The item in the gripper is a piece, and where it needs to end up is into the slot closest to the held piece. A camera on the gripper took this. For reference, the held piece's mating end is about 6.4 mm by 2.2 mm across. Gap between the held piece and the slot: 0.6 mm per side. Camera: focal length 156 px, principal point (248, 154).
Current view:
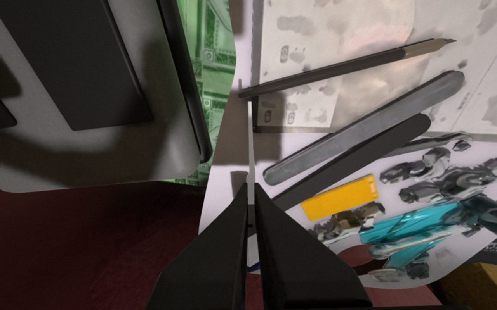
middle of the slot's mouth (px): (248, 225)
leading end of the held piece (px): (251, 203)
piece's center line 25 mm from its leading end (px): (250, 172)
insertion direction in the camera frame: [0.04, 0.90, 0.44]
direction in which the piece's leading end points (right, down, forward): [0.03, 0.95, 0.30]
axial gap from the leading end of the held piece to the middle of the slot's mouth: 22.7 mm
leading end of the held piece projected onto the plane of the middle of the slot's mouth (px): (252, 225)
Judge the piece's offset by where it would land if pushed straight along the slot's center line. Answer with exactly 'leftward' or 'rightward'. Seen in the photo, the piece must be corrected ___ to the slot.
leftward
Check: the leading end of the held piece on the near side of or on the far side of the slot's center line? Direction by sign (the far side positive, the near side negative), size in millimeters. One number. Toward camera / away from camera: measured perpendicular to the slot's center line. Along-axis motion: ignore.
0.1
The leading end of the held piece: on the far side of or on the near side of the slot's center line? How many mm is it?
0.1 mm to the far side
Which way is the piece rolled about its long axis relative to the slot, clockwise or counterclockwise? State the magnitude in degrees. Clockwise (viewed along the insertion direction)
Can't tell exactly from this view: somewhere between 6° clockwise and 29° counterclockwise. I'd look again from closer, or from another side.
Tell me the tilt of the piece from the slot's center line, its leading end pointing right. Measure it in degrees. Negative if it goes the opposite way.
-1
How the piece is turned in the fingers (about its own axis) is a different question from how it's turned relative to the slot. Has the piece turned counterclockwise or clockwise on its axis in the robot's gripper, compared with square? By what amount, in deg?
Unclear from this view: probably between 7° clockwise and 27° counterclockwise. A closer look or another angle would help.
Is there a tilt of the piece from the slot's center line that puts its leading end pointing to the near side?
yes
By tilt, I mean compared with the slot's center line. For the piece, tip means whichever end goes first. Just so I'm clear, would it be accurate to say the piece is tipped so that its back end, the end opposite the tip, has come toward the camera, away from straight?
No
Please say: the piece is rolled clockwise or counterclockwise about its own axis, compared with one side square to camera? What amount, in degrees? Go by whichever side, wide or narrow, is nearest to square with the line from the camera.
Hard to tell from this view: somewhere between 16° clockwise and 19° counterclockwise. I'd look again from closer, or from another side.
